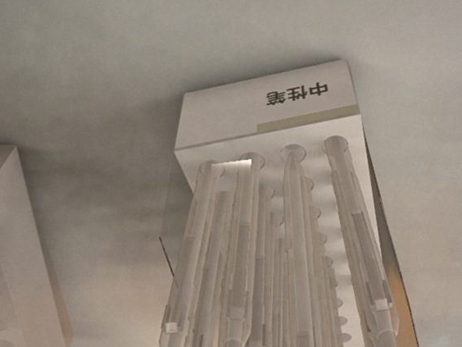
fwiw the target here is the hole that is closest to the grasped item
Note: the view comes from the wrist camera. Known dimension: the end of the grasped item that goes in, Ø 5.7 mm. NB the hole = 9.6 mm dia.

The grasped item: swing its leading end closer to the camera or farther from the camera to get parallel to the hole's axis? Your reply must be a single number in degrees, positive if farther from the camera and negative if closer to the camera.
1
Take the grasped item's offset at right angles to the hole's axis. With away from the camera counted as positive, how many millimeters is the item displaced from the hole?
-3 mm
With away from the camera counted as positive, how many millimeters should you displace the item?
3 mm
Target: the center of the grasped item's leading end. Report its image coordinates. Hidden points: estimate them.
[292, 151]
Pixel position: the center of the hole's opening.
[293, 154]
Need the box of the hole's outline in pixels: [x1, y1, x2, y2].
[281, 144, 304, 163]
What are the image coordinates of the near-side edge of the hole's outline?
[292, 144]
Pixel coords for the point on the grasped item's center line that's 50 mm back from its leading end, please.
[299, 249]
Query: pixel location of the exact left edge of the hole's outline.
[281, 155]
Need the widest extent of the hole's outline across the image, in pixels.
24 px
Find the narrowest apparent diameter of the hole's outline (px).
18 px
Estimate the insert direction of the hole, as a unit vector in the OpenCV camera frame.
[-0.02, -0.67, 0.75]
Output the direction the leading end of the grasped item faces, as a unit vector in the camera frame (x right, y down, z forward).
[-0.02, -0.68, 0.73]
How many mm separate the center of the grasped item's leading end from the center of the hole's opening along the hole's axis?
1 mm
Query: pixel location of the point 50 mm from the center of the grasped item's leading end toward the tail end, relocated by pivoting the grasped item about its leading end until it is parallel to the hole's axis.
[300, 248]
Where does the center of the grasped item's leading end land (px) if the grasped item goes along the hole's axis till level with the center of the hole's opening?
[292, 149]
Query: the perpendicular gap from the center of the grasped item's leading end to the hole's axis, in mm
3 mm
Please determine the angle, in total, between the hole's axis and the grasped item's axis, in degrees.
1°
